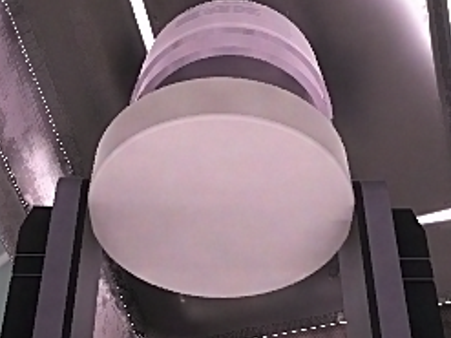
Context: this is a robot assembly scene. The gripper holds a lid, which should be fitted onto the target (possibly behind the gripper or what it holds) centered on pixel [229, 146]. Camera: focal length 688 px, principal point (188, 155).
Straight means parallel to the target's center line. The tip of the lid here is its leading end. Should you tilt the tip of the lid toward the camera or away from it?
away

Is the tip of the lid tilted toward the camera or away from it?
toward

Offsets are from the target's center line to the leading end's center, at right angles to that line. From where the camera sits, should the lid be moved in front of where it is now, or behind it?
in front

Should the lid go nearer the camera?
Yes

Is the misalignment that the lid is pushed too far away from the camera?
Yes

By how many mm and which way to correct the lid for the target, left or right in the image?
2 mm right

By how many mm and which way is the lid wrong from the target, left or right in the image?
2 mm left

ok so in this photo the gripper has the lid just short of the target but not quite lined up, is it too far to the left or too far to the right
too far to the left
